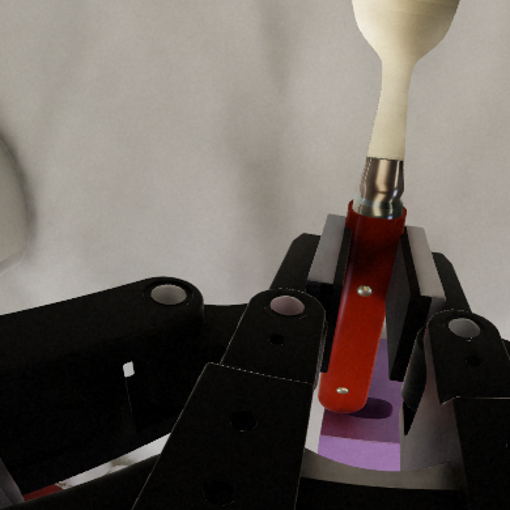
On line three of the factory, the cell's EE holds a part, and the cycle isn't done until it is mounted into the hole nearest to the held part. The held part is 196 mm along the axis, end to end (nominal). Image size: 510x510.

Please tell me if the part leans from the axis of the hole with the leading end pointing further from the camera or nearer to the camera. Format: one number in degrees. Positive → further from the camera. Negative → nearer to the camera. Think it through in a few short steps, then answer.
If it were straight, the part would be seen about 41° from end-on
It's seen about 31° from end-on
Its back end leans 41 - 31 = 10° nearer to the camera, so its leading end points further from the camera
Answer: 10

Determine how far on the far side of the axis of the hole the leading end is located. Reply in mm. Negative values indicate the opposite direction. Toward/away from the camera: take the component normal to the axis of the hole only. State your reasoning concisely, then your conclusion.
Leading end at (340, 408), hole at (367, 407)
Gap along the axis ≈ 0.5 mm
Pushed straight in, it lands at (340, 408)
Its miss has a component of 5.9 px nearer to the camera
Scale that way ≈ 1.88 px/mm
Offset = 5.9 / 1.88 = 3.1 mm
Answer: -3.1
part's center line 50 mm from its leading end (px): (354, 322)
